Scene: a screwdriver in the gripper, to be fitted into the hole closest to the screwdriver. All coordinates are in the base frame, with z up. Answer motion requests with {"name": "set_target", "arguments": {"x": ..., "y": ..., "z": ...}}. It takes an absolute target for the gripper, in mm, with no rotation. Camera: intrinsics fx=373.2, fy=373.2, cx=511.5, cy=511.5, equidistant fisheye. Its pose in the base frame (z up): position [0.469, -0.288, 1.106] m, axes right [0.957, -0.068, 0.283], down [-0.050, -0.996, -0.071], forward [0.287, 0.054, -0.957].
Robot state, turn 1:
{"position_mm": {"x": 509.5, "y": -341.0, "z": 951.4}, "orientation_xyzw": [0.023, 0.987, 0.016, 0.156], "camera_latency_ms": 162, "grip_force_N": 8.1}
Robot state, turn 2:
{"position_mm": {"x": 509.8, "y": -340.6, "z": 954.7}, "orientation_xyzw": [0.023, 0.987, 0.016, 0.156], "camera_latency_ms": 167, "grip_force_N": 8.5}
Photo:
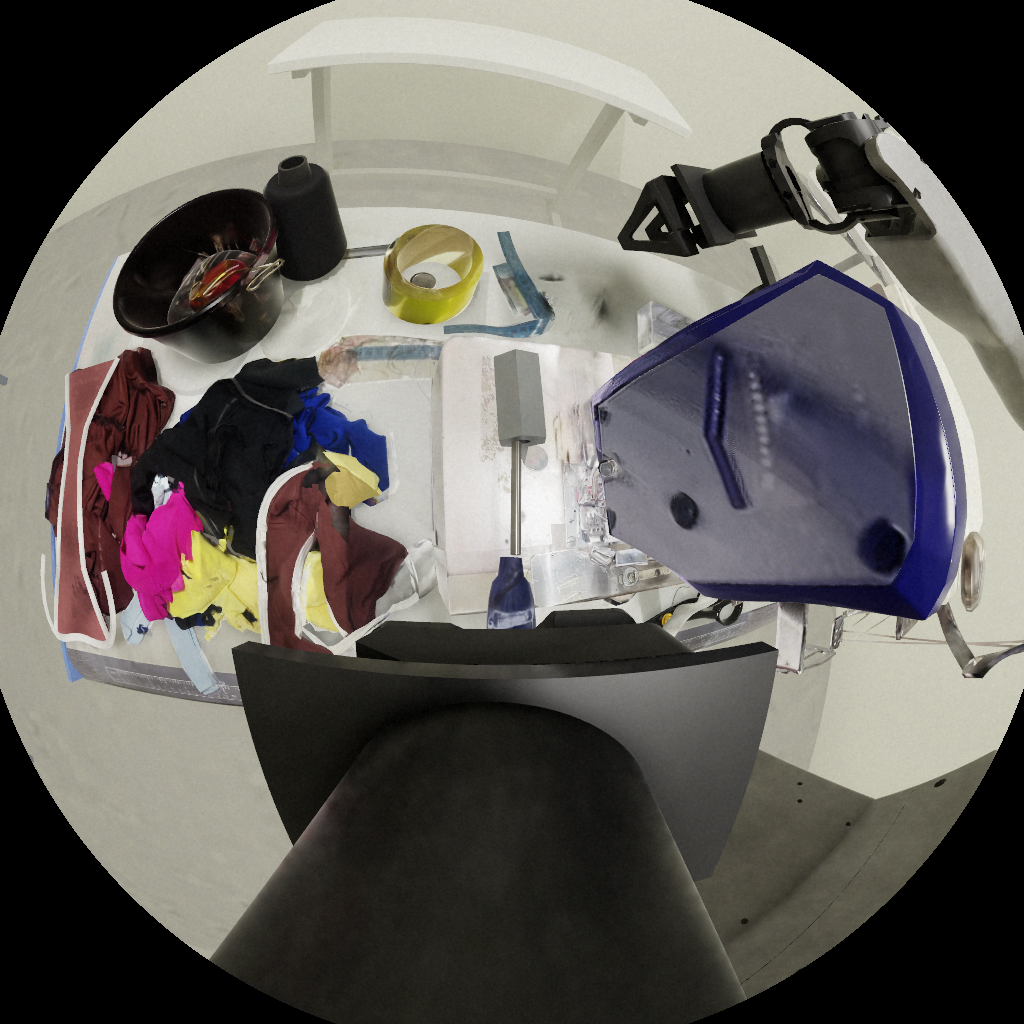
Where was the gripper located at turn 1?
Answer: {"x": 509.5, "y": -341.0, "z": 951.4}

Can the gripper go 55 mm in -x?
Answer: {"name": "set_target", "arguments": {"x": 454.8, "y": -340.6, "z": 954.7}}
